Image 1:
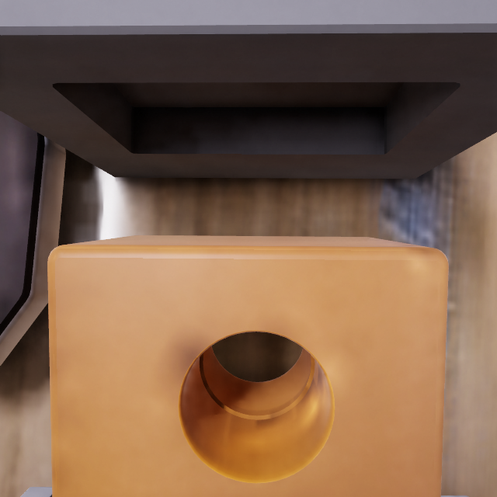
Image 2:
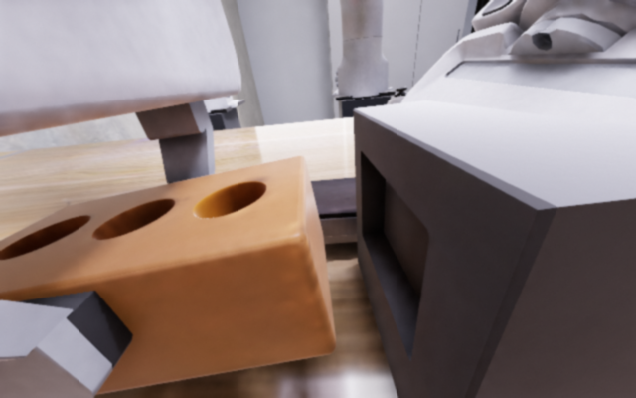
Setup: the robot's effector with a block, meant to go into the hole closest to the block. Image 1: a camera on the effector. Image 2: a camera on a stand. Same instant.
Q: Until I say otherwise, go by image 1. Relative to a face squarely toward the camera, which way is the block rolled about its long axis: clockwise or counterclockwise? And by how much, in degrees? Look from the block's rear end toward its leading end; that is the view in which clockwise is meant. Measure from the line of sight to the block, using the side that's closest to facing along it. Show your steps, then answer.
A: Across its leading end, its midline runs from (95, 238) to (405, 241)
Square to the camera, that would run from (94, 238) to (404, 241)
So it's rolled about 1° counterclockwise
Answer: 1 degree counterclockwise

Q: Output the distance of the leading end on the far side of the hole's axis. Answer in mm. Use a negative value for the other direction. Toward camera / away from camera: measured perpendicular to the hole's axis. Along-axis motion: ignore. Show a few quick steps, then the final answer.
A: Image 1: leading end at (249, 240), hole at (255, 127)
Image 2: leading end at (317, 233), hole at (380, 234)
Let g be the gap along the axis, d the offset away from image 1's camera, and s the offset to the right in image 1
s ≈ -0.9 mm
In image 1 it looks 18.6 mm out along the axis: 0.96 g + 0.28 d = 18.6
In image 2 it looks -2.3 mm across the axis (down is positive): 0.78 d + 0.63 s = -2.3
Solving: g = 20.0 mm, d = -2.2 mm
Answer: -2.2

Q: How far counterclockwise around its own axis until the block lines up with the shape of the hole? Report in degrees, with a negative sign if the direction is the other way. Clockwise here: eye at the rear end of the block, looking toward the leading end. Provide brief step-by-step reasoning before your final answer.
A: Across its leading end, its midline runs from (95, 238) to (405, 241)
Matched to the hole, that would run from (95, 238) to (406, 241)
So it's rolled about 1° clockwise
Answer: 1

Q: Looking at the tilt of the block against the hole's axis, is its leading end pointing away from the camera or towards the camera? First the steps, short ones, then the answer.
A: If it were straight, the block would be seen about 87° from end-on
It's seen about 93° from end-on
Its rear end leans 93 - 87 = 6° away from the camera, so its leading end points towards the camera
Answer: towards
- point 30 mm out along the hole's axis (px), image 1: (254, 298)
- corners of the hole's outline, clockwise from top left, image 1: (47, 82), (464, 82), (385, 154), (132, 153)
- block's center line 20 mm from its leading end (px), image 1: (248, 355)
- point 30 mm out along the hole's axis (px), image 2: (288, 244)
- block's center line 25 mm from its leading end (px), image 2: (243, 248)
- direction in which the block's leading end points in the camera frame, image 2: [0.98, -0.20, -0.05]
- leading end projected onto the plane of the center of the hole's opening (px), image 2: (379, 226)
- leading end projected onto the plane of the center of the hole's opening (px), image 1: (250, 123)

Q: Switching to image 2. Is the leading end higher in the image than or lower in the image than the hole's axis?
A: higher

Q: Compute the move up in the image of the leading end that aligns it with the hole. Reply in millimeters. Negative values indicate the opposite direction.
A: -2.3
